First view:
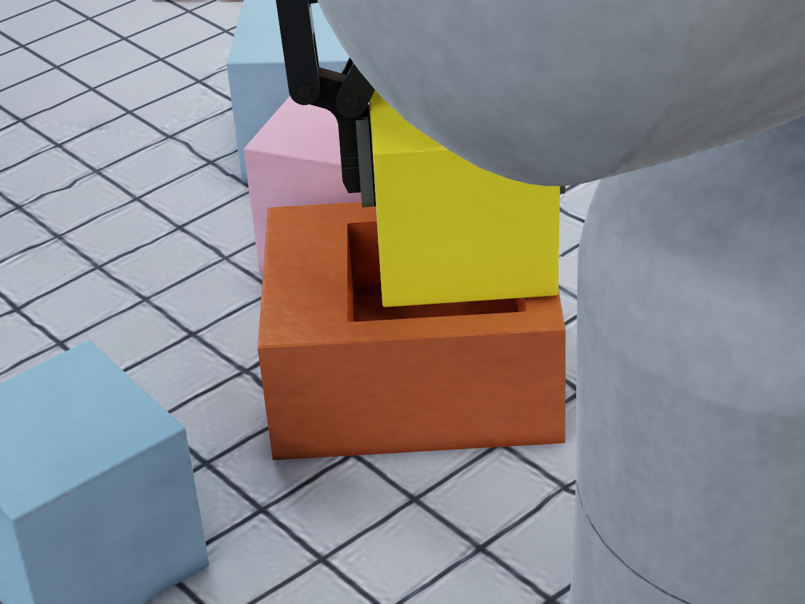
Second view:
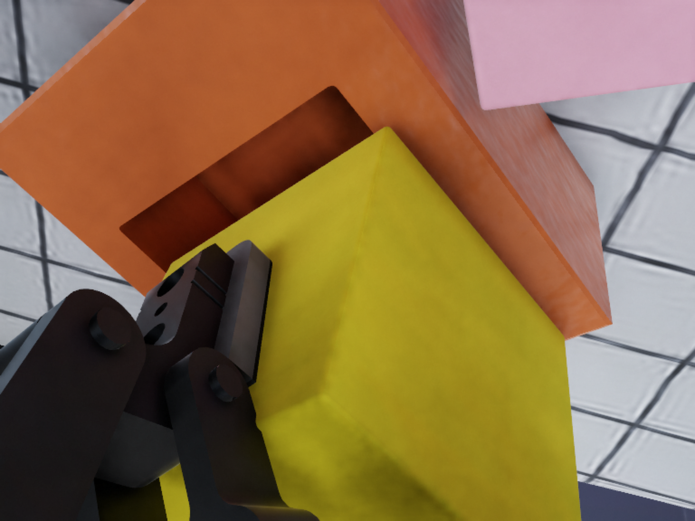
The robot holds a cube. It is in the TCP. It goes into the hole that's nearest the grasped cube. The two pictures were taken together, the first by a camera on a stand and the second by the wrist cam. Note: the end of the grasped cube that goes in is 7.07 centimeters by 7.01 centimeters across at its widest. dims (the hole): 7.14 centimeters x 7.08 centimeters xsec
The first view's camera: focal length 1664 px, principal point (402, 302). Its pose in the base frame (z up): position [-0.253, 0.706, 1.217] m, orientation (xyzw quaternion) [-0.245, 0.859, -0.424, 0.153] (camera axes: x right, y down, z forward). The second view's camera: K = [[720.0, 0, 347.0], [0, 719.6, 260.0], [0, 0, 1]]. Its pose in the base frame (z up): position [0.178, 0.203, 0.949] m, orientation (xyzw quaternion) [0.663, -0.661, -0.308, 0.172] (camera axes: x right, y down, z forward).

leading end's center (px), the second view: (364, 298)
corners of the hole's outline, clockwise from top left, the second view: (117, 228), (333, 83), (517, 312), (300, 397)
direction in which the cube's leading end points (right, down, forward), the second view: [0.17, -0.64, 0.75]

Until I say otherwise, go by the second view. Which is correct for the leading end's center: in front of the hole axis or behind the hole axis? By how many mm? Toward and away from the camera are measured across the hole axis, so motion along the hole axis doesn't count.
behind, 3.7 mm

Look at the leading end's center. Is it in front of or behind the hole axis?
behind

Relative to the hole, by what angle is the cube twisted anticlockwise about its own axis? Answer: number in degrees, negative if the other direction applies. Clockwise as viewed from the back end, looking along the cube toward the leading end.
1
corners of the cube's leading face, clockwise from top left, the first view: (376, 213), (538, 202), (558, 296), (382, 308)
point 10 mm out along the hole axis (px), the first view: (432, 245)
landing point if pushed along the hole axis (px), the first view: (464, 255)
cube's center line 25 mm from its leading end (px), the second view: (347, 375)
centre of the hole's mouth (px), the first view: (433, 265)

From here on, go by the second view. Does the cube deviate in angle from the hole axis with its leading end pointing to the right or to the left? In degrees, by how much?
left, 1°

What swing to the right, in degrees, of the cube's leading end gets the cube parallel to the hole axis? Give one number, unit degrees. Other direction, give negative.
1
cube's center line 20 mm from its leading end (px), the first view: (462, 213)
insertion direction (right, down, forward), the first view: [0.06, 0.80, 0.59]
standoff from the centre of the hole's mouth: 1.0 mm
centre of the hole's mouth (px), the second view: (314, 269)

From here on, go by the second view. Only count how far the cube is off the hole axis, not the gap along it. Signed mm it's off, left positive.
-13.9 mm

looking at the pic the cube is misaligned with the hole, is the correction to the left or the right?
to the left
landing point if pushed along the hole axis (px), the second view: (365, 295)
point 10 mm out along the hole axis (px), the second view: (304, 297)
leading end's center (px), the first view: (464, 253)
